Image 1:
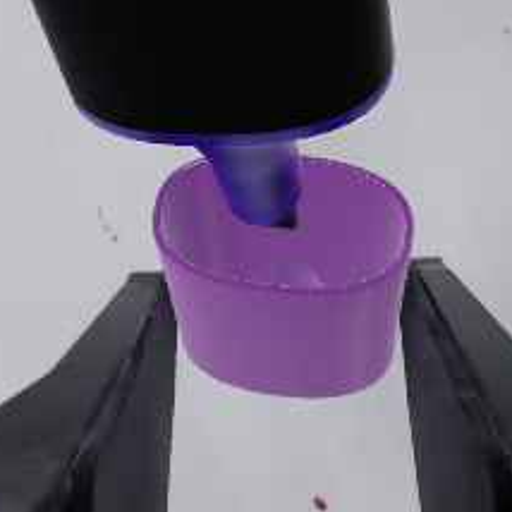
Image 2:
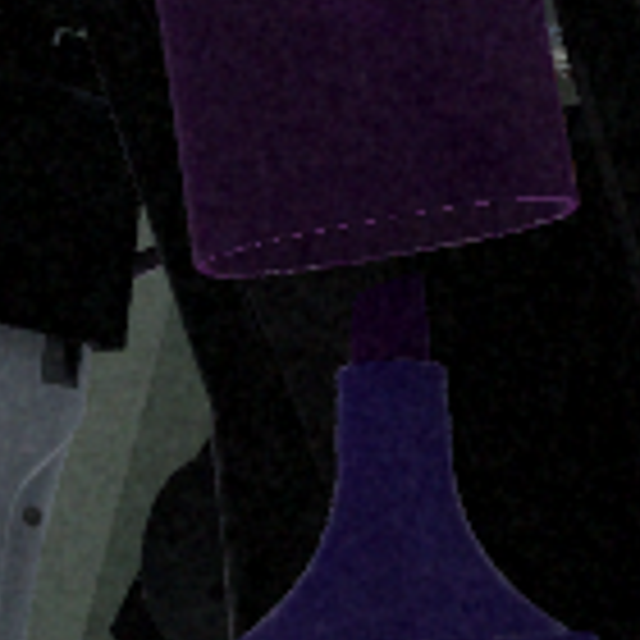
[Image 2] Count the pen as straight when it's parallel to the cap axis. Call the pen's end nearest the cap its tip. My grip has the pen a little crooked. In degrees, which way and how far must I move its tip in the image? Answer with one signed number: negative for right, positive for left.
6.9°
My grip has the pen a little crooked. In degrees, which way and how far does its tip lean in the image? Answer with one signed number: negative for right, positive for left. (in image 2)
-6.9°
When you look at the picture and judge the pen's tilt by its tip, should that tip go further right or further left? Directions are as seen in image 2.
The tip should go further left.
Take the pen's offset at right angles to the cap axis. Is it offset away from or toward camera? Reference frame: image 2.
Away
